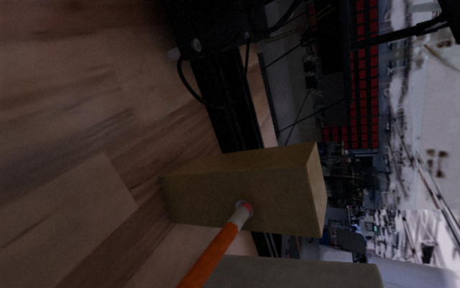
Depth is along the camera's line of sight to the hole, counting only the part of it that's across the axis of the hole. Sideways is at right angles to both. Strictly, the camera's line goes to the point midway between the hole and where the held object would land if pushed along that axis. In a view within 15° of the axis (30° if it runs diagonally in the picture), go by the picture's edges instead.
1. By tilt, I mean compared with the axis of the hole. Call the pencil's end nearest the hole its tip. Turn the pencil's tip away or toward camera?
toward
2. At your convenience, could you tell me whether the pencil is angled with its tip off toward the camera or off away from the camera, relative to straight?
Away
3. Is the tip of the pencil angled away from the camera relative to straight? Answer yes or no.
yes
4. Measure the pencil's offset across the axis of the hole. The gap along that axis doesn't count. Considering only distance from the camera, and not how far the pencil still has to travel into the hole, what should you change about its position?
Move it farther from the camera
